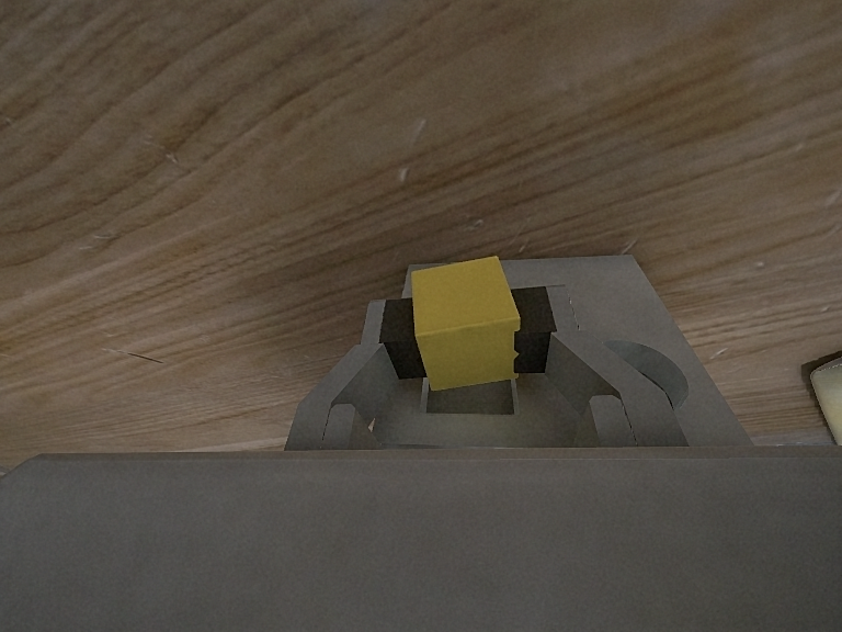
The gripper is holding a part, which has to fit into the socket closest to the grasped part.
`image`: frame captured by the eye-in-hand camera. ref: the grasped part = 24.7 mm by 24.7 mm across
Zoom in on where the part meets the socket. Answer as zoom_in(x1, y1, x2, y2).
zoom_in(330, 270, 560, 500)
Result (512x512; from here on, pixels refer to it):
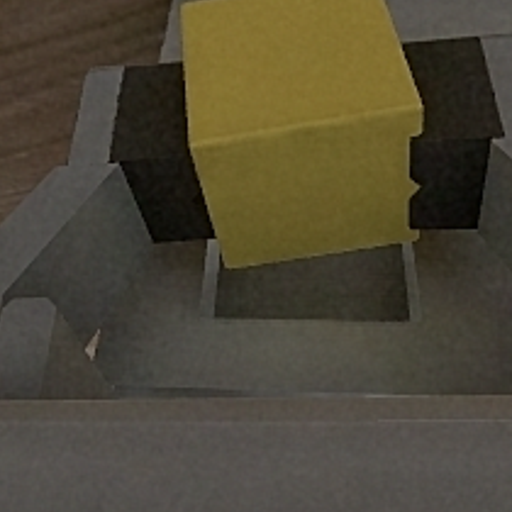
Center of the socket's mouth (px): (307, 232)
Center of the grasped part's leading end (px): (306, 180)
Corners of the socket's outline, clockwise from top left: (217, 161), (401, 159), (422, 322), (198, 317)
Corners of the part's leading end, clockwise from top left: (212, 129), (377, 101), (420, 241), (225, 271)
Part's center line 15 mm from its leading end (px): (296, 105)
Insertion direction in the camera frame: [0.12, 0.74, 0.66]
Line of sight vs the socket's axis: 39°
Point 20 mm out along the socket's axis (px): (303, 131)
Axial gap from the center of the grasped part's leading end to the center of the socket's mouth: 8.9 mm
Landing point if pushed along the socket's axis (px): (308, 222)
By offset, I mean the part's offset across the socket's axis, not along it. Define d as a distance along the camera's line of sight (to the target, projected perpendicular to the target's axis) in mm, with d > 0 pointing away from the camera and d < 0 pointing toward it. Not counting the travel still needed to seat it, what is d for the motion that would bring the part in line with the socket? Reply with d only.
-1.8
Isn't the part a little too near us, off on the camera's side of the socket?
No
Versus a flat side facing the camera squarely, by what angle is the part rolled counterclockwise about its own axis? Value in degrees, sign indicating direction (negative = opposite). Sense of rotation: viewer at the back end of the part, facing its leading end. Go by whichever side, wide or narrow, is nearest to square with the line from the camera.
+3
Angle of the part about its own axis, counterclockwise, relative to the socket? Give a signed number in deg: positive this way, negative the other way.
+9
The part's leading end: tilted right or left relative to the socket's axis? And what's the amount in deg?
Right, 3°
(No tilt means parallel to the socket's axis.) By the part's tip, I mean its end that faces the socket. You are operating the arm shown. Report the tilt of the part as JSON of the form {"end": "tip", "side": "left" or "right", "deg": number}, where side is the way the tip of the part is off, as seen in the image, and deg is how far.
{"end": "tip", "side": "right", "deg": 3}
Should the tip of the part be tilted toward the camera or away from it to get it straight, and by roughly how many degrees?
Toward the camera, 5°
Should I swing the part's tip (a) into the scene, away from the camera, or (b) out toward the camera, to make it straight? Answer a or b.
b
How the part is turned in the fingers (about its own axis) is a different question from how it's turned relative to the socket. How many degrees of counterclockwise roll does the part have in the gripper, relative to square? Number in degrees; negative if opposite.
+7
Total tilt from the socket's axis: 6°
